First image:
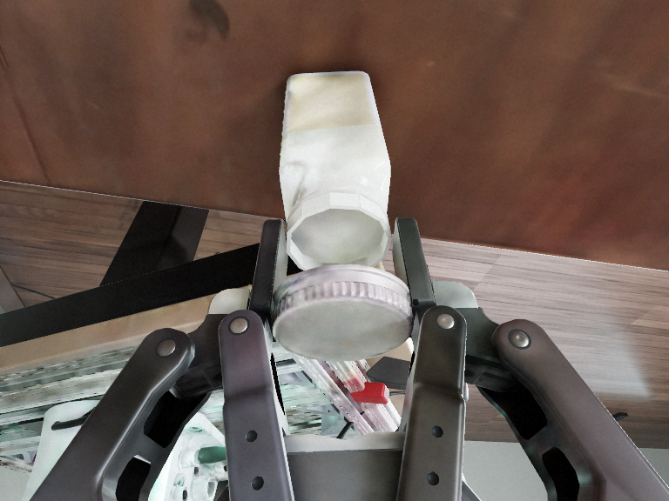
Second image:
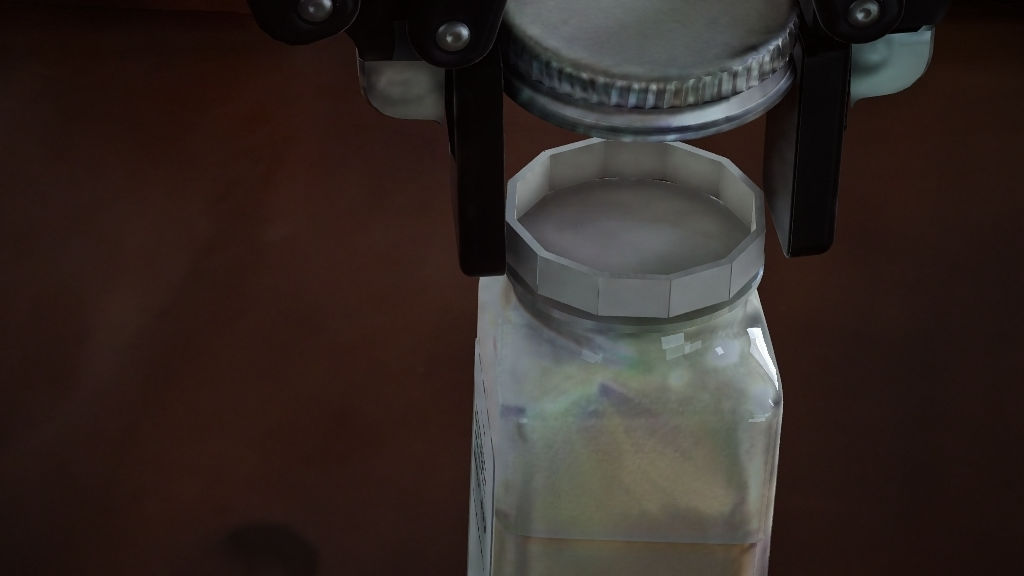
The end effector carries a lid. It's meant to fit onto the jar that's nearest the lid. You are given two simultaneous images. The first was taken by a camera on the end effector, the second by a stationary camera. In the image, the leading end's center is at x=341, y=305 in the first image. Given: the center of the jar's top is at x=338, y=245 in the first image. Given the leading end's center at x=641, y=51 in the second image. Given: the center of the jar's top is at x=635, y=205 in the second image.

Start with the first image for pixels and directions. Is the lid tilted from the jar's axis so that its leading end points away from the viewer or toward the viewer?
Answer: Toward
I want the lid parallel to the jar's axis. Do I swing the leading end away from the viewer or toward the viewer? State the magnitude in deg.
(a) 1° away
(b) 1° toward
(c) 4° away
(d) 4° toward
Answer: c
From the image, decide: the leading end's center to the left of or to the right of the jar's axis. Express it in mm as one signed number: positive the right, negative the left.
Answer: -0.3
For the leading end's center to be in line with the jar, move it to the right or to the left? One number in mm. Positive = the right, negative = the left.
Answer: 0.3
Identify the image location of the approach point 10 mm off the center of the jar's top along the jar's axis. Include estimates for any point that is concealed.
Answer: x=339, y=266
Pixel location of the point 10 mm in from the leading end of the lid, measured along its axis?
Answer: x=342, y=333
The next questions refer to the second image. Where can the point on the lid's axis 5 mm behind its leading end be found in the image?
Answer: x=643, y=21
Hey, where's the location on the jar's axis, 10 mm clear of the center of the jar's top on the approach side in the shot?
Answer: x=638, y=146
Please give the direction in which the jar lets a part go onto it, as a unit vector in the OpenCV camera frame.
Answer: [-0.02, 0.82, 0.57]
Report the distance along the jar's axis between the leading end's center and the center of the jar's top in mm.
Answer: 25.9 mm
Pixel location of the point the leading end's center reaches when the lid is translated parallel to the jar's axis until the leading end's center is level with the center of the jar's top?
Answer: x=633, y=205
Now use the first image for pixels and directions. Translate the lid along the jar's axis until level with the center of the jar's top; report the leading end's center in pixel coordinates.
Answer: x=337, y=245
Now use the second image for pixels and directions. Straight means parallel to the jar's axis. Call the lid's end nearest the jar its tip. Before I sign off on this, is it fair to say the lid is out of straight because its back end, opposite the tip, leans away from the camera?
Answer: No
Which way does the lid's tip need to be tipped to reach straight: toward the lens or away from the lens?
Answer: Toward the lens, by 4°.
